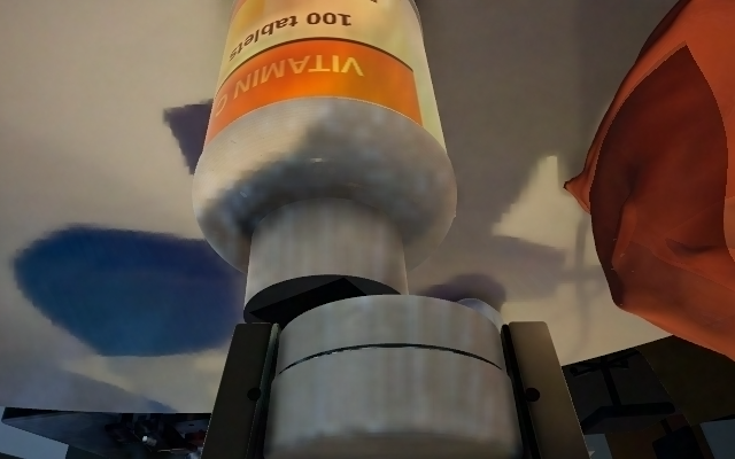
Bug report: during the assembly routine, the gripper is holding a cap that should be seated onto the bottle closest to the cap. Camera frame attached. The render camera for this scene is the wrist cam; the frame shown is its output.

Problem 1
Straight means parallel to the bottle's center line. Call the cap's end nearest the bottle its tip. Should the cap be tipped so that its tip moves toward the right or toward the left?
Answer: Its tip should move toward the left.

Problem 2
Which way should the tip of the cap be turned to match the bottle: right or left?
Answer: Left

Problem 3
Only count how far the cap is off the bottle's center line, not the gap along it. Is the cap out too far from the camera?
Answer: No

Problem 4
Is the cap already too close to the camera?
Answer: Yes

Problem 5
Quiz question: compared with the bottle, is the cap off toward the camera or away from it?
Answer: Toward it

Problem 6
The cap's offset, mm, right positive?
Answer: 10.8 mm

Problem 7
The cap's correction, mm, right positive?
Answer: -10.8 mm
